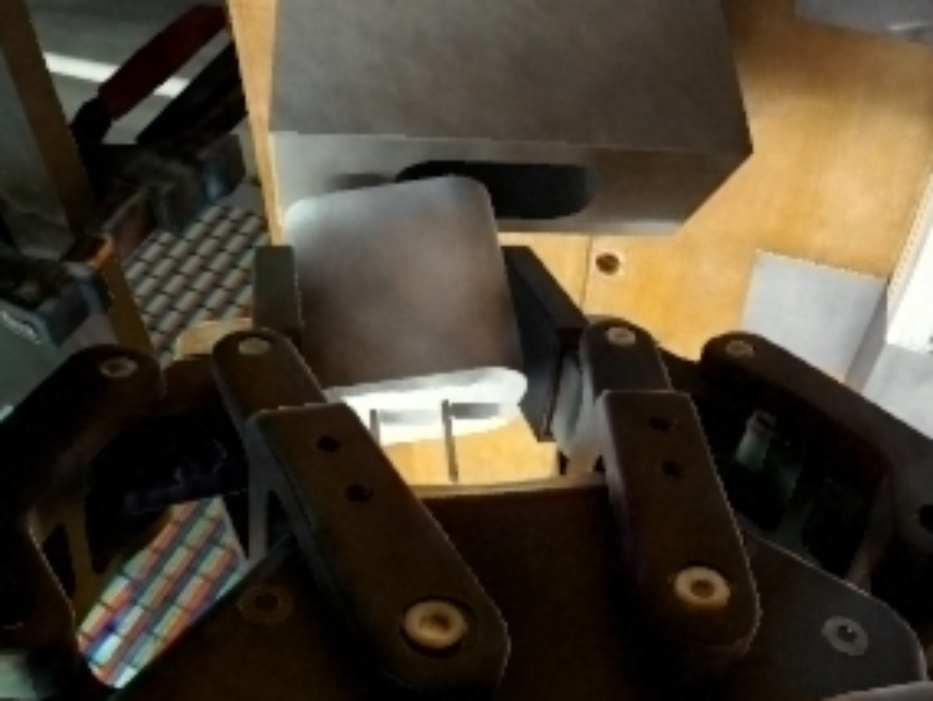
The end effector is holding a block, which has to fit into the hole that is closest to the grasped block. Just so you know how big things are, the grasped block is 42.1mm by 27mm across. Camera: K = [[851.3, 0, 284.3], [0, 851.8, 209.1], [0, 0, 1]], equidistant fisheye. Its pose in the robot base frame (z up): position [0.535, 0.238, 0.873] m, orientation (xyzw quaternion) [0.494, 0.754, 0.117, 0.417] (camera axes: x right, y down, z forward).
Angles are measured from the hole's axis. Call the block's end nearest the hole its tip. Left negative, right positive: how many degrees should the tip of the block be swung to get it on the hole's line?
7°

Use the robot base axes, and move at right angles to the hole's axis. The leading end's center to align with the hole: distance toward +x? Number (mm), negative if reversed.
-6
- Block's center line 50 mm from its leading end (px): [414, 456]

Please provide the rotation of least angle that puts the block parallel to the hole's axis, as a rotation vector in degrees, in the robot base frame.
[1, 14, -9]
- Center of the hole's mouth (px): [496, 192]

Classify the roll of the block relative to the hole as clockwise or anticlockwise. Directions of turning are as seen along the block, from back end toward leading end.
Anticlockwise

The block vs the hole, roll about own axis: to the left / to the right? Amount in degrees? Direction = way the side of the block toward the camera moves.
Left, 10 degrees
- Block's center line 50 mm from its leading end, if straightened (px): [384, 474]

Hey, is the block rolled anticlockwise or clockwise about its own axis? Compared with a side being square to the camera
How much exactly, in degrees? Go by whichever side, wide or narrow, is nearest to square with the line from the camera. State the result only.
Anticlockwise, 2 degrees

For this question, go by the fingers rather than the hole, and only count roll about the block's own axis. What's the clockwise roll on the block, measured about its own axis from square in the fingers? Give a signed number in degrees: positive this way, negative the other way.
-14

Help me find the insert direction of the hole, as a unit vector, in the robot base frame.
[-0.32, -0.50, -0.81]
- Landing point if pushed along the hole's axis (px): [388, 193]
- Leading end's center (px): [388, 226]
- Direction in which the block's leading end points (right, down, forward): [-0.03, -0.78, 0.62]
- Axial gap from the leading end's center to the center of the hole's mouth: 7 mm

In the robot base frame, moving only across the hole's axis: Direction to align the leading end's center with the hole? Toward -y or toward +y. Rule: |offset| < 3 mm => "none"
+y

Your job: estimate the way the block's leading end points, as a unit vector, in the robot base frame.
[-0.04, -0.55, -0.84]

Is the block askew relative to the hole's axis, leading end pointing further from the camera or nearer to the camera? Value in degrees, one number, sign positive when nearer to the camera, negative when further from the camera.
-15

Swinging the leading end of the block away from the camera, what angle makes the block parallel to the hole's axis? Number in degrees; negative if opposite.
-15
